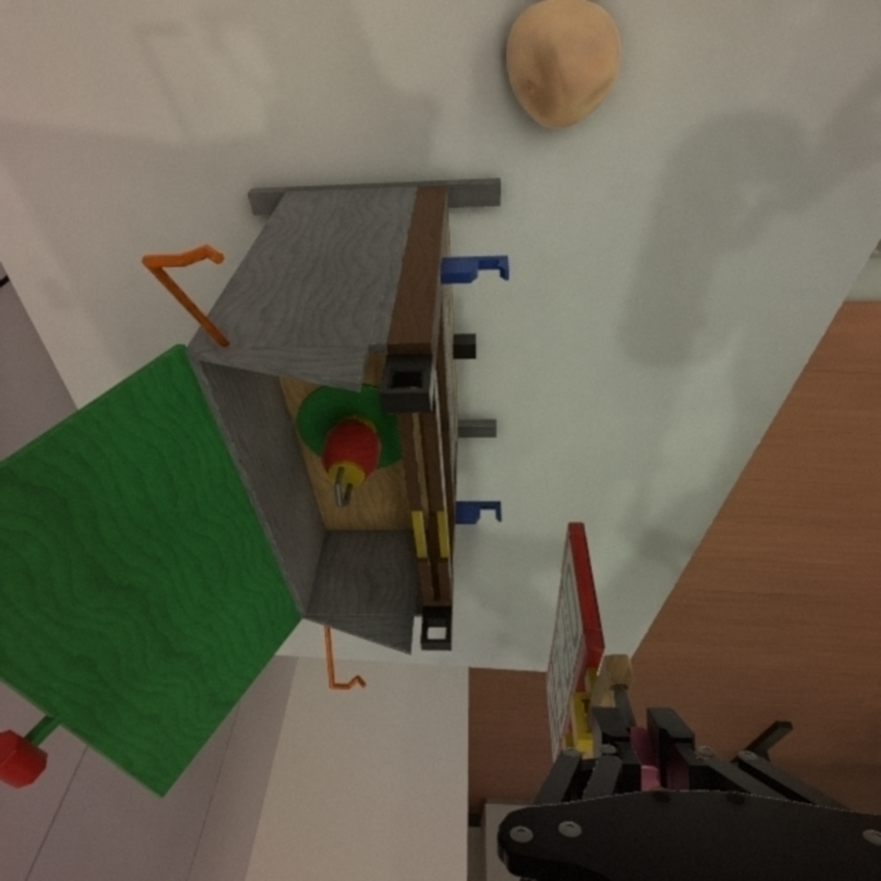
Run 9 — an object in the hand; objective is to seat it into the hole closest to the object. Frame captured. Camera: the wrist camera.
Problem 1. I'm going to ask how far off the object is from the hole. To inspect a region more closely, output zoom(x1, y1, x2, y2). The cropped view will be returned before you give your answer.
zoom(550, 640, 690, 780)
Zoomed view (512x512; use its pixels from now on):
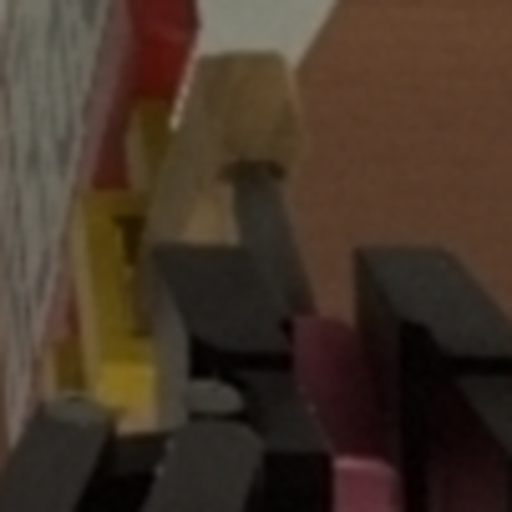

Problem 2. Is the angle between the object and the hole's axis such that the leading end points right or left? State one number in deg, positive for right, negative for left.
-4

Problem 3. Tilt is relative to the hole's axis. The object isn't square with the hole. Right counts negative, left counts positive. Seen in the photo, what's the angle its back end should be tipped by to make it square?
4°

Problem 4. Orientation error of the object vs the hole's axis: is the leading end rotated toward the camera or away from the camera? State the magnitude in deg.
away, 13 degrees

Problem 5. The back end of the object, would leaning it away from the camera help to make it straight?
Yes

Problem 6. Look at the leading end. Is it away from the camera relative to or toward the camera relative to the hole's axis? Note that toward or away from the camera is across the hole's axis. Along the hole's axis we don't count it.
toward

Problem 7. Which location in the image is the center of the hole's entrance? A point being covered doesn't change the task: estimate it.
[250, 173]

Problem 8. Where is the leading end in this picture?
[248, 165]

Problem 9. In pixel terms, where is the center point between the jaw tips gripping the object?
[299, 336]

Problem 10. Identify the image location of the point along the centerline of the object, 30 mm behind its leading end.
[330, 483]

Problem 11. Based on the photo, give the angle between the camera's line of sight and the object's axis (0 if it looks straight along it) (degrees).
54 degrees

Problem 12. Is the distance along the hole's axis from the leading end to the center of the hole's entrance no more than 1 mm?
yes

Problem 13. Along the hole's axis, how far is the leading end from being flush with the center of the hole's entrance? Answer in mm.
0.8 mm

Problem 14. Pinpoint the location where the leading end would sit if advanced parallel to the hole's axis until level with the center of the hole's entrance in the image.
[247, 158]

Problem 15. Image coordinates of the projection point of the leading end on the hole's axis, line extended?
[251, 181]
